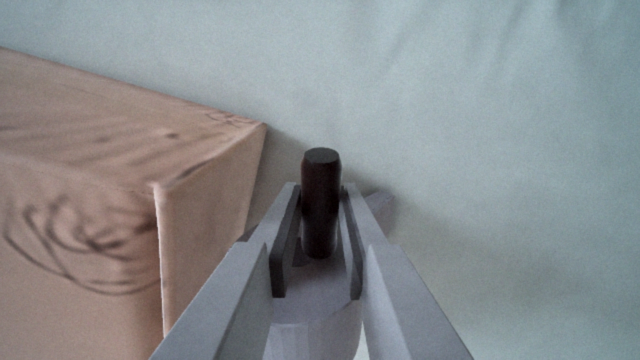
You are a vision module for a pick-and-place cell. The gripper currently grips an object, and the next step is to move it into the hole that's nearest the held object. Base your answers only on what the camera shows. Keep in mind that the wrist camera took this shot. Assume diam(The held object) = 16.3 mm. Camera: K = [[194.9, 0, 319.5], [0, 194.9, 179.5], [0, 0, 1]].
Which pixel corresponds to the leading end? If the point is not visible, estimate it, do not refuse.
[319, 244]
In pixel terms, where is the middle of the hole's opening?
[297, 250]
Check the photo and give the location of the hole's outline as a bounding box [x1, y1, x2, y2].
[276, 237, 318, 267]
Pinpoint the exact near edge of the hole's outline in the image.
[297, 267]
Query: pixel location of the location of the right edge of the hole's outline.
[318, 249]
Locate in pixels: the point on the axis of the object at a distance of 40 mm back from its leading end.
[321, 172]
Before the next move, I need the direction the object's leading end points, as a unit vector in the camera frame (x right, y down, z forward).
[-0.02, 0.83, 0.56]
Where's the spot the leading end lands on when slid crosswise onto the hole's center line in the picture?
[297, 244]
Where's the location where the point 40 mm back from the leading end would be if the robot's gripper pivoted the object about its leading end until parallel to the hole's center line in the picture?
[319, 163]
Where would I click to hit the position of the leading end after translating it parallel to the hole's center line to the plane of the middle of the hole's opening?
[319, 250]
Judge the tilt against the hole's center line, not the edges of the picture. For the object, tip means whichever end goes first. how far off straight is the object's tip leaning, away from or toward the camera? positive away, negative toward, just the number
+11°
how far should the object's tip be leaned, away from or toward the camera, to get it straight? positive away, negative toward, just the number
-11°
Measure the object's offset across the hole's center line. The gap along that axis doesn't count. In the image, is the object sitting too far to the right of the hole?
Yes
